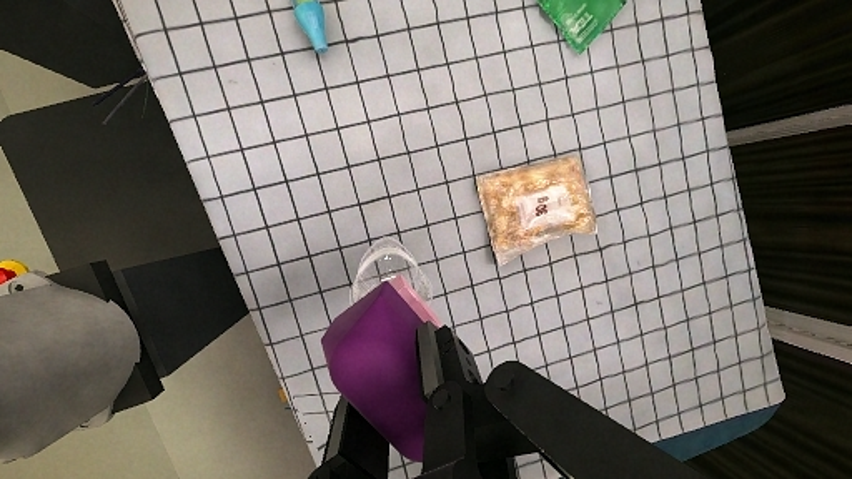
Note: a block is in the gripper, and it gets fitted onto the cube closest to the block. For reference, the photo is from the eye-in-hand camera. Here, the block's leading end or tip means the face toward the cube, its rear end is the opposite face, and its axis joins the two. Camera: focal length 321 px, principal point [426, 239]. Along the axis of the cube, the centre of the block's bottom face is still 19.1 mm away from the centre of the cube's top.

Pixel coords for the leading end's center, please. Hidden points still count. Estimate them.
[404, 350]
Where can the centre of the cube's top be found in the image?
[401, 333]
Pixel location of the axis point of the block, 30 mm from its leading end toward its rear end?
[400, 398]
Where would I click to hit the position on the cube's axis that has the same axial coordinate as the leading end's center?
[404, 349]
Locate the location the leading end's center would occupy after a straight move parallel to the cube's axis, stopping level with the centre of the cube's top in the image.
[401, 333]
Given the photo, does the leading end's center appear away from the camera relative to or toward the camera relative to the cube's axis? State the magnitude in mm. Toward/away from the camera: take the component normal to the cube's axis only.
0 mm
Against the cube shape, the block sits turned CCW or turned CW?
CW
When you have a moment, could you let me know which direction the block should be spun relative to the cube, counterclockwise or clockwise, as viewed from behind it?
Counterclockwise
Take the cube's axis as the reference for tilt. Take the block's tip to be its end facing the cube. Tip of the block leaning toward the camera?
Yes
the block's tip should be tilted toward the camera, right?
no
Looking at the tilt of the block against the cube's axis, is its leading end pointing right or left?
right
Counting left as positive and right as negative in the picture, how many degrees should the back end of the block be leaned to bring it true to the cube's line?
-8°
